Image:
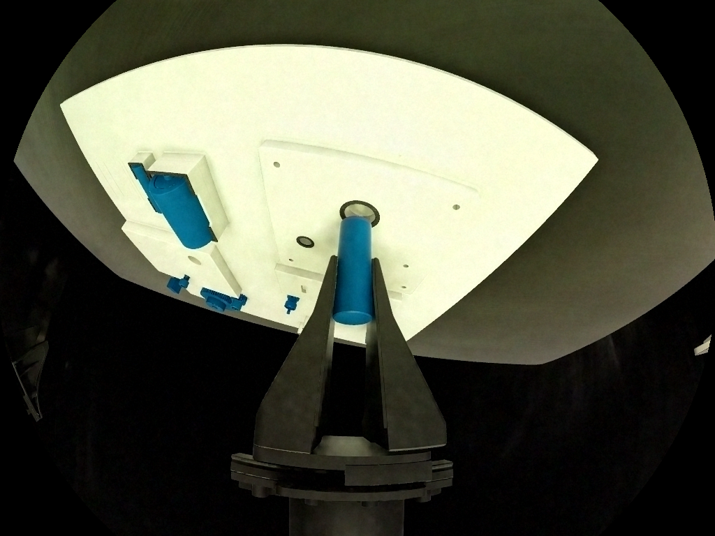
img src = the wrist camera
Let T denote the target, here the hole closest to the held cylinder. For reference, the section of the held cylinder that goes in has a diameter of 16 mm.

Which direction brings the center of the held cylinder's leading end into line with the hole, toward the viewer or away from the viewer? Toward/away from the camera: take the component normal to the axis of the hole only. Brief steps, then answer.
Leading end at (355, 225), hole at (359, 215)
Gap along the axis ≈ 10.7 mm
Pushed straight in, it lands at (359, 211)
Its miss has a component of 4.4 px toward the viewer
Scale that way ≈ 1.27 px/mm
Offset = 4.4 / 1.27 = 3.5 mm
Answer: Away
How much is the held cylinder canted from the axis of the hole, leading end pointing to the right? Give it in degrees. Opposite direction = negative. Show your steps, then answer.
Leading end at (355, 225)
30 mm back along its center line: (354, 277)
If it were straight, that would be at (342, 276)
The difference has a component of 11.6 px to the right
At about 2.29 px/mm, that's 11.6 / 2.29 = 5.1 mm
Its tail end leans asin(5.1 / 30) = 10° that way, so its leading end points to the left
Answer: -10
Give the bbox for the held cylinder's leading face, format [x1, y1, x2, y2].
[339, 214, 371, 235]
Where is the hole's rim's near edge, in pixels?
(362, 204)
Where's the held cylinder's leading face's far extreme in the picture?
(353, 235)
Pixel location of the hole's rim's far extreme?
(356, 225)
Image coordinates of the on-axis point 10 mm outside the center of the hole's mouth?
(355, 229)
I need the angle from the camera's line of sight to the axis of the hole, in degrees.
47 degrees
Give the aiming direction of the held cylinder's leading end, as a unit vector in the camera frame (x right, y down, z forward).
[0.02, -0.85, 0.52]
